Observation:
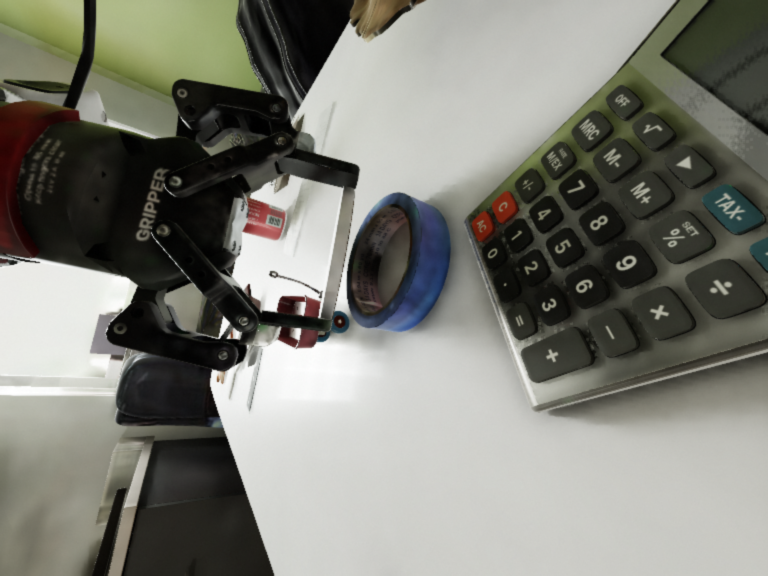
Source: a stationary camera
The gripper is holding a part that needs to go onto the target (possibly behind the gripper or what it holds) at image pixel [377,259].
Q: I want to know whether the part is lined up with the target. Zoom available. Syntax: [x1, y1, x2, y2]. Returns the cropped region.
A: [200, 140, 450, 390]
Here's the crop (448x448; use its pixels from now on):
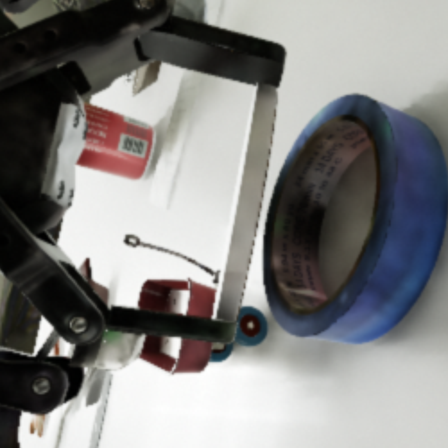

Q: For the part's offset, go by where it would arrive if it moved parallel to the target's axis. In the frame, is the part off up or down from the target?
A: down

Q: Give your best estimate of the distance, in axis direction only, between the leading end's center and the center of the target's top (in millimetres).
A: 20.8

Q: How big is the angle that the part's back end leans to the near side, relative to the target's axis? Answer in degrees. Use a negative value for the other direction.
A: -20

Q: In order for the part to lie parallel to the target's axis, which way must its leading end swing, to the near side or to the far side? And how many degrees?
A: 20 degrees to the far side

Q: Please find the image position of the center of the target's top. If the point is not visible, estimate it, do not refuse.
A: [317, 214]

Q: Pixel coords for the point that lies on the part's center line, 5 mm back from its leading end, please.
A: [239, 213]

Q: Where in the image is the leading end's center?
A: [251, 215]

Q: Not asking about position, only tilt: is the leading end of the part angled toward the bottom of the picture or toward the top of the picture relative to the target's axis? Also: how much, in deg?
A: 5 degrees up

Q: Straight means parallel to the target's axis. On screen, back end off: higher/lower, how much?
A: Lower, 5°

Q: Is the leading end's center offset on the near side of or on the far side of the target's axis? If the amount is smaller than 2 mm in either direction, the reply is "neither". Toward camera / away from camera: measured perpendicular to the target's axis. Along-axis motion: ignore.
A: far side

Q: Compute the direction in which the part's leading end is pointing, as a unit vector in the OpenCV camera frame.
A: [0.96, 0.18, 0.20]

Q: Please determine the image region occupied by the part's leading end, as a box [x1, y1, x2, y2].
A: [228, 84, 278, 343]

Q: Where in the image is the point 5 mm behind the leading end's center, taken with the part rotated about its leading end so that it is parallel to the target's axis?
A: [240, 212]

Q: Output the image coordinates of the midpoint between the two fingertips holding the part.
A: [297, 205]
